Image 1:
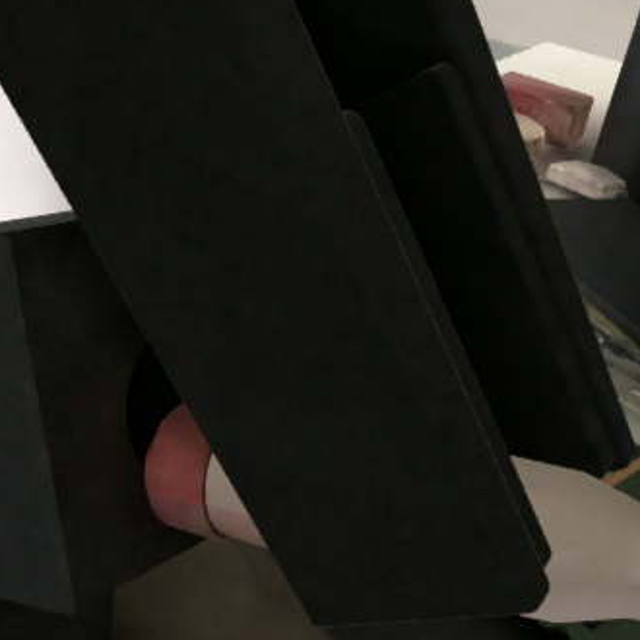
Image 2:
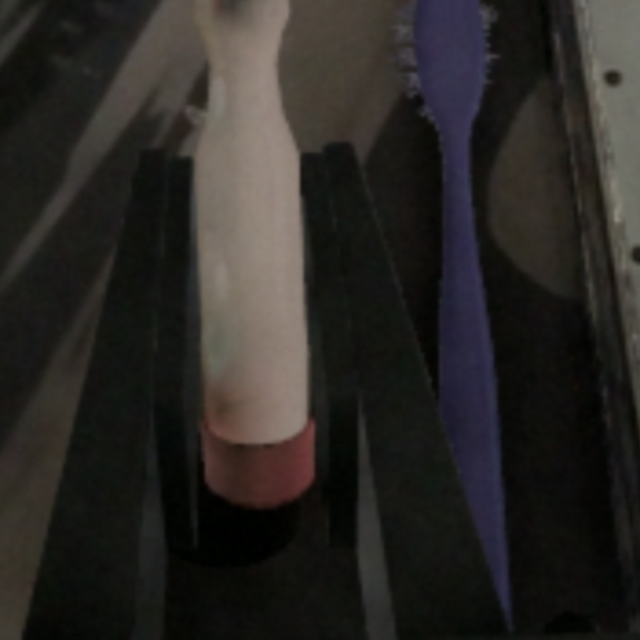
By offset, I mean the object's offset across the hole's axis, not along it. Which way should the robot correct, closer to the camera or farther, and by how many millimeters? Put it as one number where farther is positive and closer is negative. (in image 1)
+1.3 mm
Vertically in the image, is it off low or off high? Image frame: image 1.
Low
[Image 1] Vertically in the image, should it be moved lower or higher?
Higher
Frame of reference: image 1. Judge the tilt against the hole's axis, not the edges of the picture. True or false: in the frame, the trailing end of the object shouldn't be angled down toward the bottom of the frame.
True
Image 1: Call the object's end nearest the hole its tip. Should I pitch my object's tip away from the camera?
Yes.
